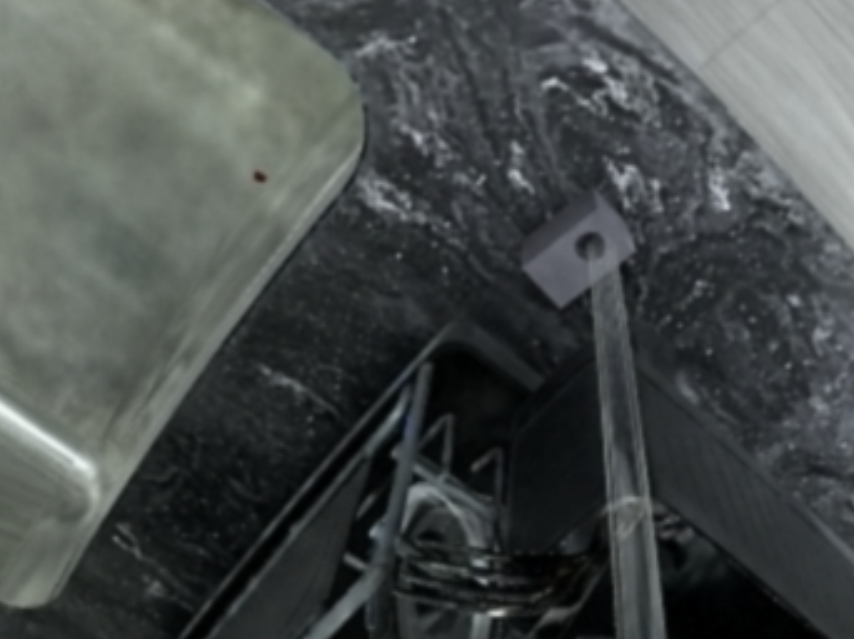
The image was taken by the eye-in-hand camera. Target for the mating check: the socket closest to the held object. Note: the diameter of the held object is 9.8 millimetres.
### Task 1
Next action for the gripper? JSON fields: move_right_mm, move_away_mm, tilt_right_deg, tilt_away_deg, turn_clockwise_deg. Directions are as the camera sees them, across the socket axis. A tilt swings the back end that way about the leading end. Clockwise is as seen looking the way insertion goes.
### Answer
{"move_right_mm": -3.9, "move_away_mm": 0.1, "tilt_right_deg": 2, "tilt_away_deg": -6, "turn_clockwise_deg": 0}

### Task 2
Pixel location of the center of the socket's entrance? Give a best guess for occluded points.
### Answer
(590, 246)

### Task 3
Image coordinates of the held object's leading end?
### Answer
(601, 247)

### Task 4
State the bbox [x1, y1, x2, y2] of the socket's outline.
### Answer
[574, 232, 606, 261]

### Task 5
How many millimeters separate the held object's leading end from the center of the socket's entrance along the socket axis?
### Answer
Can't tell exactly at this size: roughly 0 to 29 mm. A closer look would help.

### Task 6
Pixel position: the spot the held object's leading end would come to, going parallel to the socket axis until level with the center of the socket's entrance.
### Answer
(601, 245)

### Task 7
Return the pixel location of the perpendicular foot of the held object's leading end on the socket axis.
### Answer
(590, 249)

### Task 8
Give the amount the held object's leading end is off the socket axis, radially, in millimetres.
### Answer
4 mm
